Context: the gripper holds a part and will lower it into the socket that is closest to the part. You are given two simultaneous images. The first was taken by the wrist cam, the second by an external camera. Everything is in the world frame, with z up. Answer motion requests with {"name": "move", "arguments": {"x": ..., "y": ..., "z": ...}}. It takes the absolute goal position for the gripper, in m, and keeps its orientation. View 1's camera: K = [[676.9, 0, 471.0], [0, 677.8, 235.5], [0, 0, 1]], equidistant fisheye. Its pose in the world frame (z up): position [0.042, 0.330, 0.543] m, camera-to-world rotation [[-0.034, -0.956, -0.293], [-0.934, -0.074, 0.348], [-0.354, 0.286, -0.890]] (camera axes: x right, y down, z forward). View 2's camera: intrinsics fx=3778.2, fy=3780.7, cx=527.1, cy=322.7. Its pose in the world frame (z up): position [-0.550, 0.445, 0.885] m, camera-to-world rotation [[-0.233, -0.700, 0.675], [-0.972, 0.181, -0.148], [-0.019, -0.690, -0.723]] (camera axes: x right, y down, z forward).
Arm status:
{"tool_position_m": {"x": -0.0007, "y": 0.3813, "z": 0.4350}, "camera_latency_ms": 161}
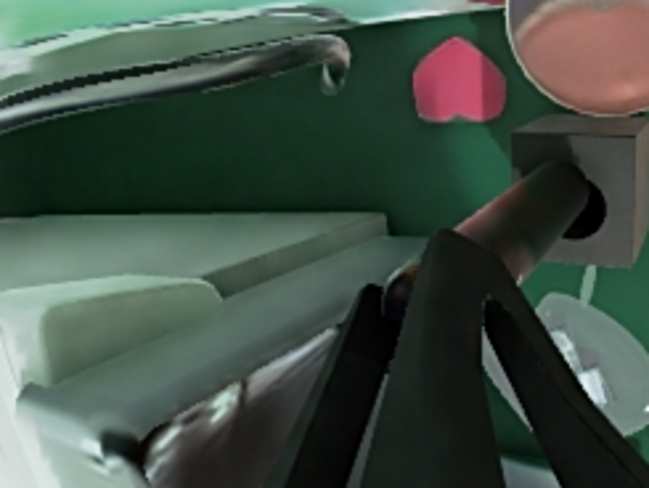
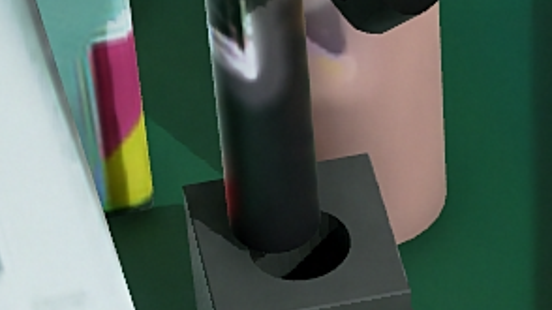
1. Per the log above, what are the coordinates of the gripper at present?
{"x": -0.0007, "y": 0.3813, "z": 0.4350}
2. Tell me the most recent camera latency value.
161 ms
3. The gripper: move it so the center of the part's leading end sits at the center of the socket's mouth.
{"name": "move", "arguments": {"x": -0.0068, "y": 0.3776, "z": 0.4339}}
